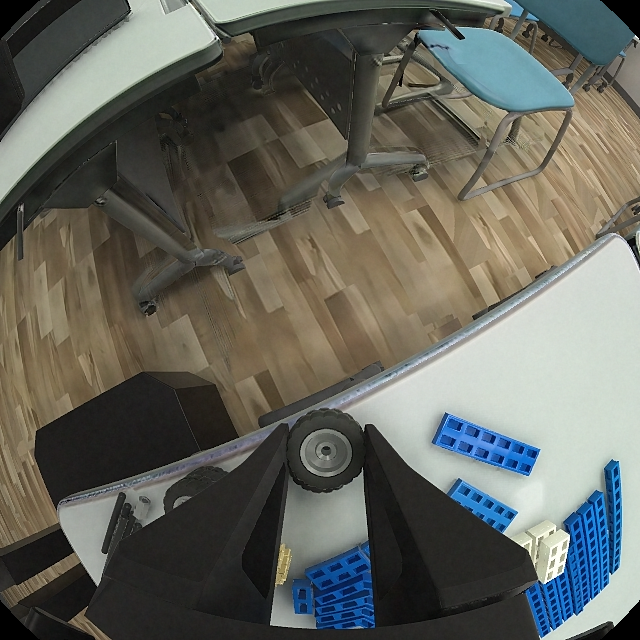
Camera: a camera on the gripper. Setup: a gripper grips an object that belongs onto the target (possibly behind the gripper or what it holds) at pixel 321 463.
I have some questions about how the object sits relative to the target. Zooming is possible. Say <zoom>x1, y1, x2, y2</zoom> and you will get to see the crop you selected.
<zoom>230, 350, 430, 550</zoom>
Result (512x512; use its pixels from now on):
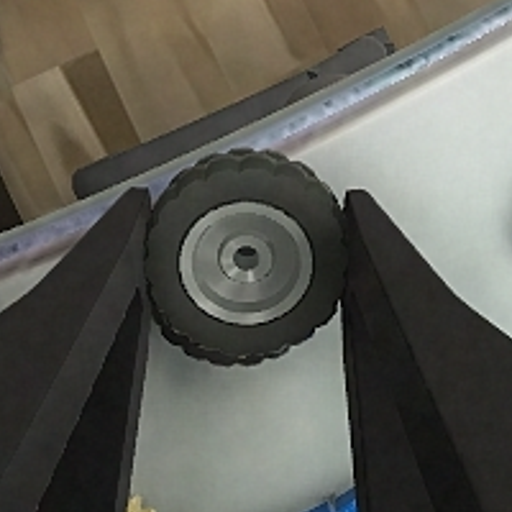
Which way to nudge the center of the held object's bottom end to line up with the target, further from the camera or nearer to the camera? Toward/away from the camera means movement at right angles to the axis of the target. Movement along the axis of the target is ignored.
Further
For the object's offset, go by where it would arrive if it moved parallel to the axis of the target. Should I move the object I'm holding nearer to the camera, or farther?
I should move it farther.
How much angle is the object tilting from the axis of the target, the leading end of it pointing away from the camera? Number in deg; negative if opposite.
-1
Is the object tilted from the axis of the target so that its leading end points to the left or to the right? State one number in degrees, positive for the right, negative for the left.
-1
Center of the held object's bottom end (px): (247, 238)
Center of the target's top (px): (233, 289)
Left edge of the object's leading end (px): (152, 226)
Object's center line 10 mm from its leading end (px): (246, 257)
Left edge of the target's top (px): (143, 277)
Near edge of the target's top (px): (243, 204)
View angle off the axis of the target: 19°
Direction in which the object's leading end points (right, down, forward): [0.04, 0.14, 0.99]
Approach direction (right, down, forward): [0.05, 0.16, 0.99]
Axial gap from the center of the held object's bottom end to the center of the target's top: 2.3 mm
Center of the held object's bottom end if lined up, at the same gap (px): (232, 294)
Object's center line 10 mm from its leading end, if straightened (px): (246, 256)
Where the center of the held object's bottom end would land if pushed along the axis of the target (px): (248, 234)
